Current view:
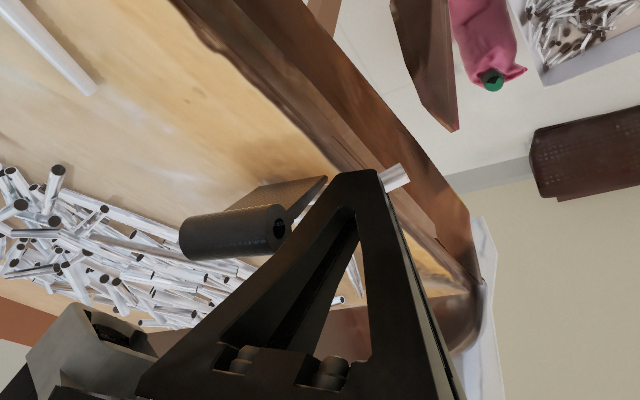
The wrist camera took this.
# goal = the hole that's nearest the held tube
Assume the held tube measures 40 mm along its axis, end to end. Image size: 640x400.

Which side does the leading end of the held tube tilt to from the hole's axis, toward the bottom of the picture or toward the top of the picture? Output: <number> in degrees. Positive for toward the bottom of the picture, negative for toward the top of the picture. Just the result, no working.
19
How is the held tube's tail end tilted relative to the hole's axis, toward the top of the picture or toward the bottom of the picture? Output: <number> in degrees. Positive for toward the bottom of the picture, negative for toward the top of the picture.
-19
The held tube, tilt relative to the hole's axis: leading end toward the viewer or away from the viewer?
toward
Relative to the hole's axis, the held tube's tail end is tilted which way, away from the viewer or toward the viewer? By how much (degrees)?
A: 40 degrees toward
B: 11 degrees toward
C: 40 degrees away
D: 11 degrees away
D
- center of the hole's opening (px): (279, 228)
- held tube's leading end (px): (297, 226)
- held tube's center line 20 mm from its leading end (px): (349, 199)
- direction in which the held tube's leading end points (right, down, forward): [-0.87, 0.45, 0.19]
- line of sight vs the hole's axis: 59 degrees
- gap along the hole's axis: 8 mm
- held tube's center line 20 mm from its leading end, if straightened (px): (352, 219)
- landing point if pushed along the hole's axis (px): (278, 228)
